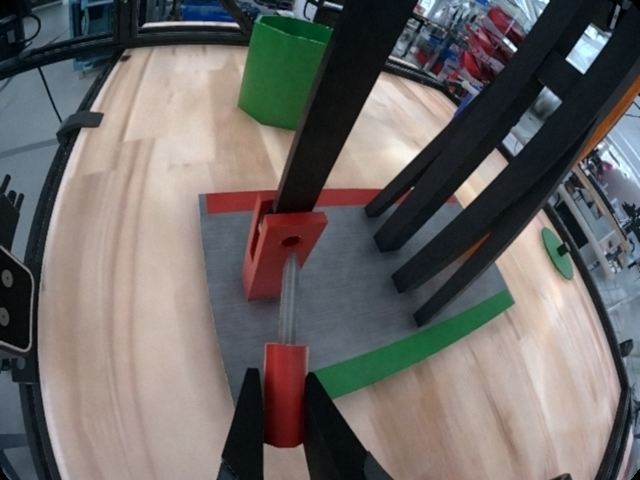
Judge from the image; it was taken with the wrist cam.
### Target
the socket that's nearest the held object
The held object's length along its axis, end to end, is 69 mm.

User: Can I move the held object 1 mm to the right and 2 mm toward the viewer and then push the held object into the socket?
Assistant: No. Swing the held object's back end 21° to the right and 8° toward the viewer, pivoting on its leading end. Then make that move, and push it straight in.
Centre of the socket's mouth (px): (291, 243)
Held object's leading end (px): (292, 253)
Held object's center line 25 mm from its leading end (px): (288, 321)
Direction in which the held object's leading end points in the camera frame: [0.04, -0.94, 0.35]
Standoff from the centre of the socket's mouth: 3 mm
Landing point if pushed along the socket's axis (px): (290, 246)
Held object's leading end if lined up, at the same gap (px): (293, 250)
